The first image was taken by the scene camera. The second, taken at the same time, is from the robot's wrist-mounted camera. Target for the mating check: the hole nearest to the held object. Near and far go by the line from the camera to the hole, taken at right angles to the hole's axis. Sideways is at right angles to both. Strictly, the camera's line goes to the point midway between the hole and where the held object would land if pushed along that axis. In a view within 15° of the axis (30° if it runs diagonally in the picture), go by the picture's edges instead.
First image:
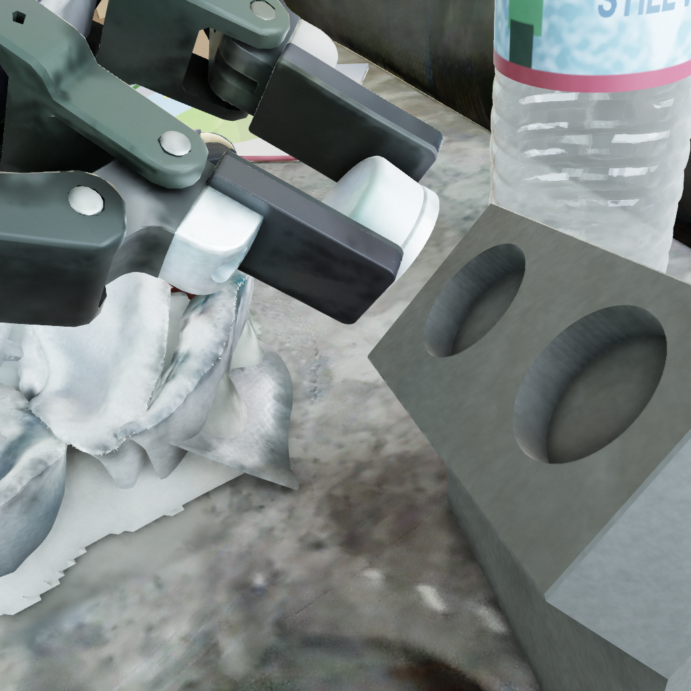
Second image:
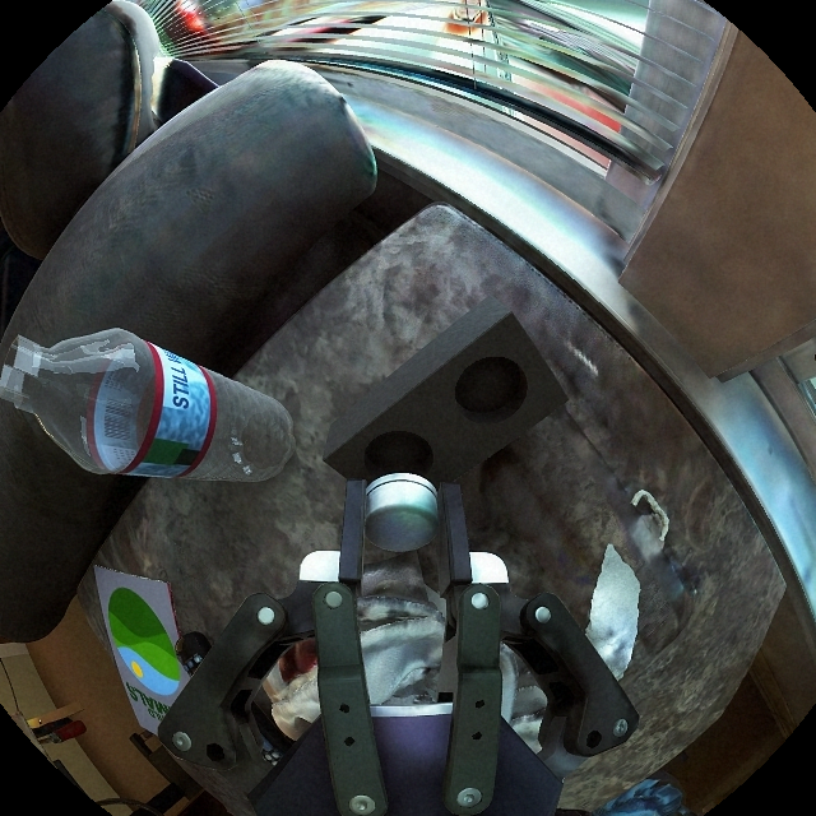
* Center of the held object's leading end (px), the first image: [390, 248]
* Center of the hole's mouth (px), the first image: [471, 299]
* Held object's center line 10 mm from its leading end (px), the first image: [354, 220]
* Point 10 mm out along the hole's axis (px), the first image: [439, 273]
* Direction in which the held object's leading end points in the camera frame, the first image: [0.76, 0.53, 0.38]
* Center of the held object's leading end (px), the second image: [400, 500]
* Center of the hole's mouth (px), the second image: [398, 459]
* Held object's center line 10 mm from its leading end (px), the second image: [401, 520]
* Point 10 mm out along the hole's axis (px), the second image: [399, 475]
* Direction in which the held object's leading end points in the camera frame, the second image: [-0.06, -0.51, 0.86]
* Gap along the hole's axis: 21.3 mm
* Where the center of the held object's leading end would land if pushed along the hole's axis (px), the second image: [398, 465]
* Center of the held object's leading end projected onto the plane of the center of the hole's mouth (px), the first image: [461, 305]

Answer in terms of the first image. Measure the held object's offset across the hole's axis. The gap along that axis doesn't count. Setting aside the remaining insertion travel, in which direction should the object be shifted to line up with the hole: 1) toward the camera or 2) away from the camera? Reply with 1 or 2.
1
